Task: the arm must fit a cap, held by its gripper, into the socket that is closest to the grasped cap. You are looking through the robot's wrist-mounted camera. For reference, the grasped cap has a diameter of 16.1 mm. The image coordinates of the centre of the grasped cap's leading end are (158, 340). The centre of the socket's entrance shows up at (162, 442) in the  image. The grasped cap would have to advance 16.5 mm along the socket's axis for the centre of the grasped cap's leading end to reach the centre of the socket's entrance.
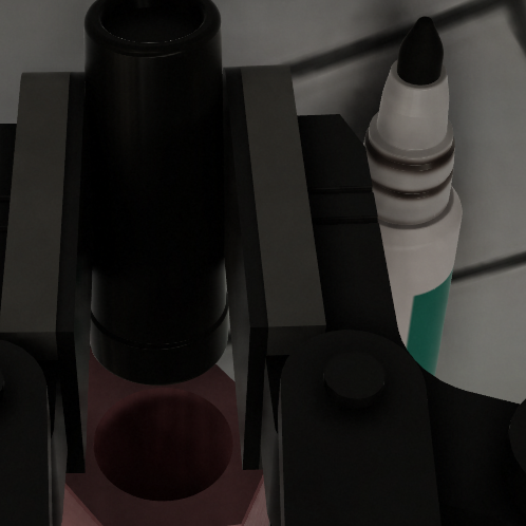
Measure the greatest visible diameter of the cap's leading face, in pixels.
138 px
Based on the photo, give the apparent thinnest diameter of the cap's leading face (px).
94 px
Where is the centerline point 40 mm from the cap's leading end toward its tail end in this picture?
(152, 45)
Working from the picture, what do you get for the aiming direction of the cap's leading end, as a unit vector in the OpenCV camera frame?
[0.05, 0.77, 0.64]
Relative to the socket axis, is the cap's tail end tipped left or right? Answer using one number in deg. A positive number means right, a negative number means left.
1
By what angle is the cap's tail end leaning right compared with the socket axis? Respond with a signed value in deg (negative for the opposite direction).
1
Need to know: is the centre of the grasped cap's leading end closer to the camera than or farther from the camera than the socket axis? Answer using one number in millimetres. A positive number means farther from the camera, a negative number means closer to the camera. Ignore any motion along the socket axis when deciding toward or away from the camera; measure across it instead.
2.7
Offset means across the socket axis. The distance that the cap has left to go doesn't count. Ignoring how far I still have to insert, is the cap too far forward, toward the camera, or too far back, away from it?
It's too far back.
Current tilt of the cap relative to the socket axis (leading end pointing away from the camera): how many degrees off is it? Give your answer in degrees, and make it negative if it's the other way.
-8
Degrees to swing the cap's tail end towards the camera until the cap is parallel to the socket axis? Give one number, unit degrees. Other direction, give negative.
8
